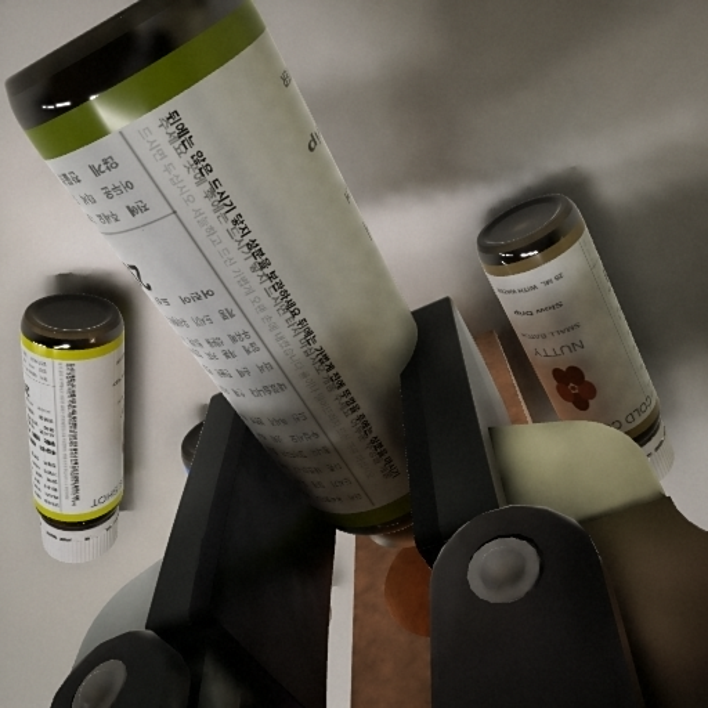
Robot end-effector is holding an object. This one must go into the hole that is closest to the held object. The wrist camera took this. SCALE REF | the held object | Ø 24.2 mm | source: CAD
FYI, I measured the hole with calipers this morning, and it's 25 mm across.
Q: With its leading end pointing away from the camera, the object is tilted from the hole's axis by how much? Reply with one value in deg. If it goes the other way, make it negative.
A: 7

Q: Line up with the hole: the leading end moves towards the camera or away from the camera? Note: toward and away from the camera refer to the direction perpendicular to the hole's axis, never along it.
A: away

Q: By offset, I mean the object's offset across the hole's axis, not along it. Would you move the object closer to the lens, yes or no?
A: No
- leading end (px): (411, 500)
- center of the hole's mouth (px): (451, 571)
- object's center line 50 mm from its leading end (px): (228, 208)
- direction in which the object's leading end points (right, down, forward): [0.43, 0.73, 0.53]
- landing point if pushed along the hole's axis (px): (468, 603)
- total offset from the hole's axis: 7.6 mm
